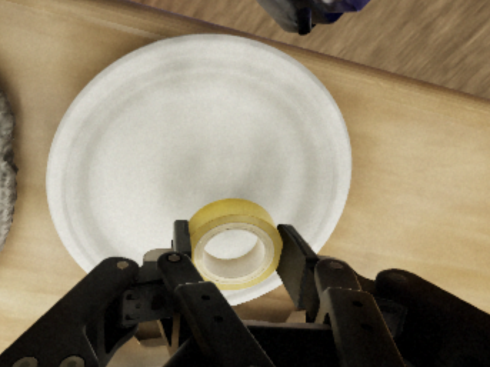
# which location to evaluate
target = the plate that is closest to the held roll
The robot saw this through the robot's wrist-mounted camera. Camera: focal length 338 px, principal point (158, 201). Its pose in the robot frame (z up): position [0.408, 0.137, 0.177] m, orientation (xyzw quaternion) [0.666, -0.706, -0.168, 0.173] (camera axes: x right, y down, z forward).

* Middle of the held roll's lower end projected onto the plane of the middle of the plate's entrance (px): (225, 225)
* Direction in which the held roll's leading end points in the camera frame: [0.03, -0.50, 0.86]
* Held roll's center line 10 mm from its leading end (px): (232, 249)
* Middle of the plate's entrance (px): (199, 204)
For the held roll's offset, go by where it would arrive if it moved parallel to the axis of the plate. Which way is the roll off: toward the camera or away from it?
Away from the camera, 17.3 mm.
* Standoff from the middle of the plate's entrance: 0.0101 m
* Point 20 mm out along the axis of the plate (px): (204, 224)
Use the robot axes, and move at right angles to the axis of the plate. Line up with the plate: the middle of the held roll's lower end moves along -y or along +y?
+y
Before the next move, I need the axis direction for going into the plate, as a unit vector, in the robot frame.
[0.00, 0.00, -1.00]
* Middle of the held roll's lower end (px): (229, 236)
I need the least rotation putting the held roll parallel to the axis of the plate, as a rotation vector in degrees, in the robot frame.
[3, 2, 0]
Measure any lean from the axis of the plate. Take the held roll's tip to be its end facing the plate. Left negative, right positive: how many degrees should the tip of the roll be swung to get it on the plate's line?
-4°
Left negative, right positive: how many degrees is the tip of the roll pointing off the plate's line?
4°
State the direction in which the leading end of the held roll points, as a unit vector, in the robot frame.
[0.04, -0.06, -1.00]
